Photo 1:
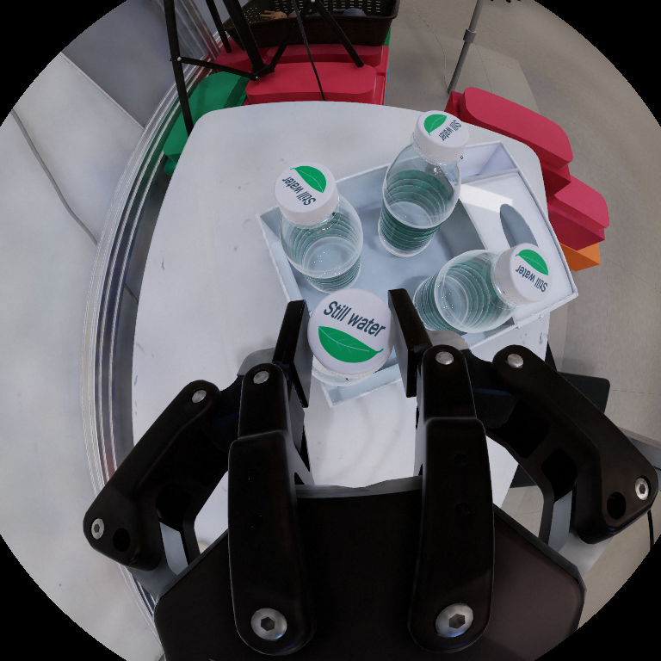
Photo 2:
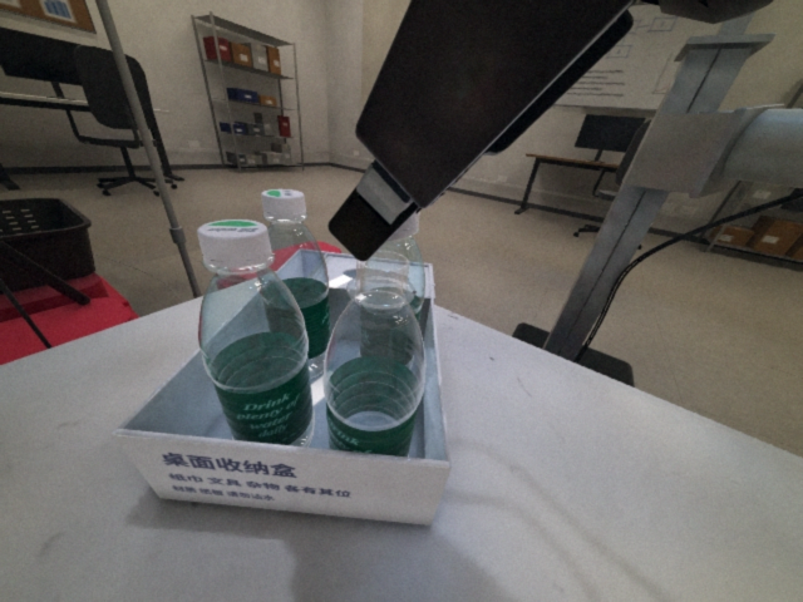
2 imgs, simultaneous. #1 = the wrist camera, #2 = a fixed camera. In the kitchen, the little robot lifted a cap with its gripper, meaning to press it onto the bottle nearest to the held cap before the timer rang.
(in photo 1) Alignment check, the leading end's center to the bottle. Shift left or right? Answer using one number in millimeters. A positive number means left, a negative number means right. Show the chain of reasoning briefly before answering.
Leading end at [353, 337], bottle at [334, 348]
Gap along the axis ≈ 10.2 mm
Pushed straight on, it lands at [353, 337]
Its miss has a component of 18.9 px right
Scale that way ≈ 2.25 px/mm
Offset = 18.9 / 2.25 = 8.4 mm
Answer: 8.4
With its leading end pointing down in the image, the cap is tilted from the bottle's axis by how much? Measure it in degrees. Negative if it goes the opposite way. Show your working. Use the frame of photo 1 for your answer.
Leading end at [353, 337]
10 mm back along its center line: [351, 332]
If it were straight, that would be at [352, 338]
The difference has a component of 5.8 px up in the image
At about 2.72 px/mm, that's 5.8 / 2.72 = 2.1 mm
Its rear end leans asin(2.1 / 10) = 12° that way, so its leading end points down in the image
Answer: 12
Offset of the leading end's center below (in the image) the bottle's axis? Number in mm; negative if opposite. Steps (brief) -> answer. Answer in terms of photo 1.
Leading end at [353, 337], bottle at [334, 348]
Gap along the axis ≈ 10.2 mm
Pushed straight on, it lands at [353, 337]
Its miss has a component of 10.6 px up in the image
Scale that way ≈ 2.25 px/mm
Offset = 10.6 / 2.25 = 4.7 mm
Answer: -4.7
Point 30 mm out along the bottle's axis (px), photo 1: [327, 353]
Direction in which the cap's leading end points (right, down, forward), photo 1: [0.13, 0.22, 0.97]
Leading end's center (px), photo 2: [384, 232]
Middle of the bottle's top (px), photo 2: [383, 259]
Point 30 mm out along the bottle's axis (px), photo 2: [388, 193]
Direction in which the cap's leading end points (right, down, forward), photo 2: [0.11, 0.88, 0.47]
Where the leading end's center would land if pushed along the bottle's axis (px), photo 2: [382, 252]
